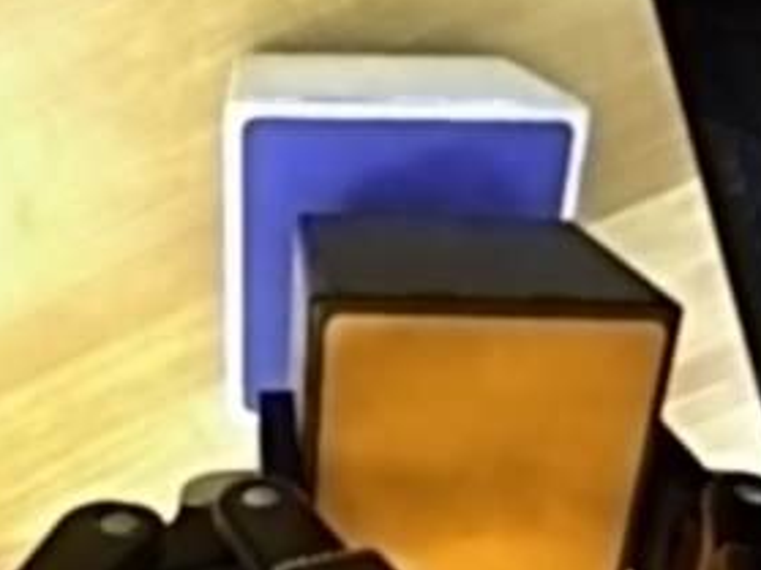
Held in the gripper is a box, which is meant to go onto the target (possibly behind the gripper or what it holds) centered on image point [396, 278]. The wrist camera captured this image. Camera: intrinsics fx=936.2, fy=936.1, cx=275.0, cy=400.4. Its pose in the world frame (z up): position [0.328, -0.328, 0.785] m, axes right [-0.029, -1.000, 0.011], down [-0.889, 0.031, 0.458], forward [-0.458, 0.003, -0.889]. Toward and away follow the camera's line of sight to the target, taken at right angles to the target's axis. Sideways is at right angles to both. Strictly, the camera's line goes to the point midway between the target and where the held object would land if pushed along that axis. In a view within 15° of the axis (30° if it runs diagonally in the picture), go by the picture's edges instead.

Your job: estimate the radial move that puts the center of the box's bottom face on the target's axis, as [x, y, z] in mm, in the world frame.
[10.9, 4.4, 0.0]
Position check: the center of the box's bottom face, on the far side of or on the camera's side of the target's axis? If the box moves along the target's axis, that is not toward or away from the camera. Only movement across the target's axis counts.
far side
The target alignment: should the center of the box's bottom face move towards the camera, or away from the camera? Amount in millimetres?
towards, 11.7 mm
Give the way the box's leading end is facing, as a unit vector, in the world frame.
[-0.05, 0.00, -1.00]
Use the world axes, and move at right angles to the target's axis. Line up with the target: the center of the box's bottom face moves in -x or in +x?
+x
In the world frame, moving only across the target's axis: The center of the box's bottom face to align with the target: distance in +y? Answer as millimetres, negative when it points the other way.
+4.4
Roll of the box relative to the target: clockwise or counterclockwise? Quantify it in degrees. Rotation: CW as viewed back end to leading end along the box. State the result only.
clockwise, 1 degree
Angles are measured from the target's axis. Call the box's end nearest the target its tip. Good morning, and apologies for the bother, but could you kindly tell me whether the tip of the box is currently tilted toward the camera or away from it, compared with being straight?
Away
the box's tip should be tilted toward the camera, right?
yes
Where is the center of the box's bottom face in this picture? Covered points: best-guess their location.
(422, 344)
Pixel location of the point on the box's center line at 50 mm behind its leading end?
(472, 457)
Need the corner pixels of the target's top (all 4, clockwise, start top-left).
(225, 100), (594, 105), (541, 428), (228, 425)
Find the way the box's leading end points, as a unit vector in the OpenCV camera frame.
[-0.01, -0.41, 0.91]
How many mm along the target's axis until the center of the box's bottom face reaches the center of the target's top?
9.8 mm
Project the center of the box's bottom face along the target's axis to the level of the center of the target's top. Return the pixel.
(415, 325)
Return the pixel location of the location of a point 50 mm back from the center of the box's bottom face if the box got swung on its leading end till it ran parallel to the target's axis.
(470, 472)
